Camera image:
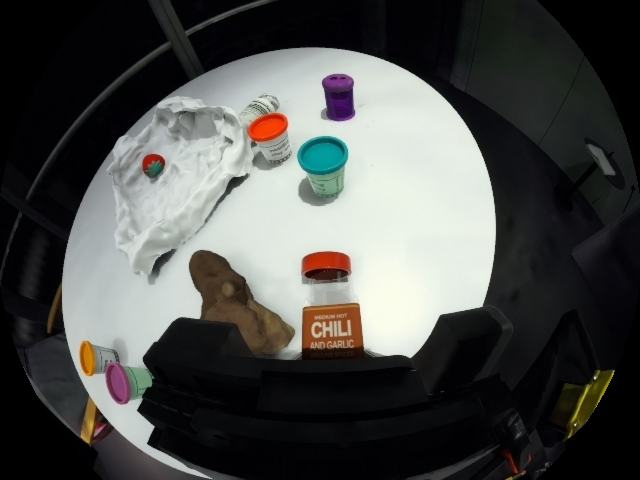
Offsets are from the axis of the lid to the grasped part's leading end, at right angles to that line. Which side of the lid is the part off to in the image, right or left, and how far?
Right, 3.9 mm
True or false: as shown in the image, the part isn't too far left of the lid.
True
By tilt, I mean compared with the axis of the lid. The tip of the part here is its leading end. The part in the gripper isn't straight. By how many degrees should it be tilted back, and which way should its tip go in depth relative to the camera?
16.9°, tip toward the camera
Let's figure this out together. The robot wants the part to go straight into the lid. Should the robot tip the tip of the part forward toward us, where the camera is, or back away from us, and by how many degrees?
Forward toward us, 16.9 degrees.
